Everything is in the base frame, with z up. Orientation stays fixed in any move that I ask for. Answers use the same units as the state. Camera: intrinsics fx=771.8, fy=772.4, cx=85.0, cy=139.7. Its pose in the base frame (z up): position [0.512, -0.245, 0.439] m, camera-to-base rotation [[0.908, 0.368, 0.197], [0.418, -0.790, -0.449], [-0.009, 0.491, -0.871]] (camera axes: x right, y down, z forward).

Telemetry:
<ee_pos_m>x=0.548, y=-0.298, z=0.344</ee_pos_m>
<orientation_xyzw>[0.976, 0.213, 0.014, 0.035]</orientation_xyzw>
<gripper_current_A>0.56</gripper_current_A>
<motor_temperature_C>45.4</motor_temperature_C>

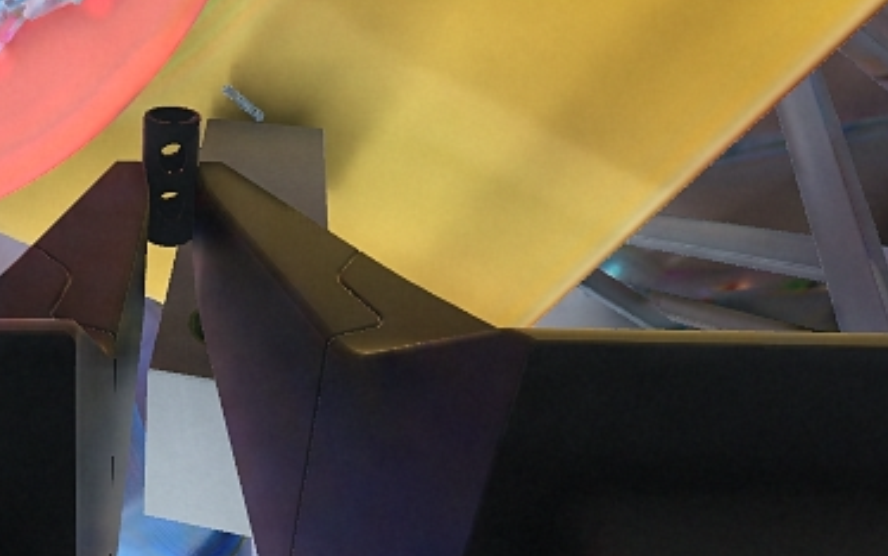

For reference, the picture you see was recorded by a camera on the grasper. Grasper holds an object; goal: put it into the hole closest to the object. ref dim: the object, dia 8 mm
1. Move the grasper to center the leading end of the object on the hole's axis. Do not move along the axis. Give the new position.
x=0.557, y=-0.294, z=0.341
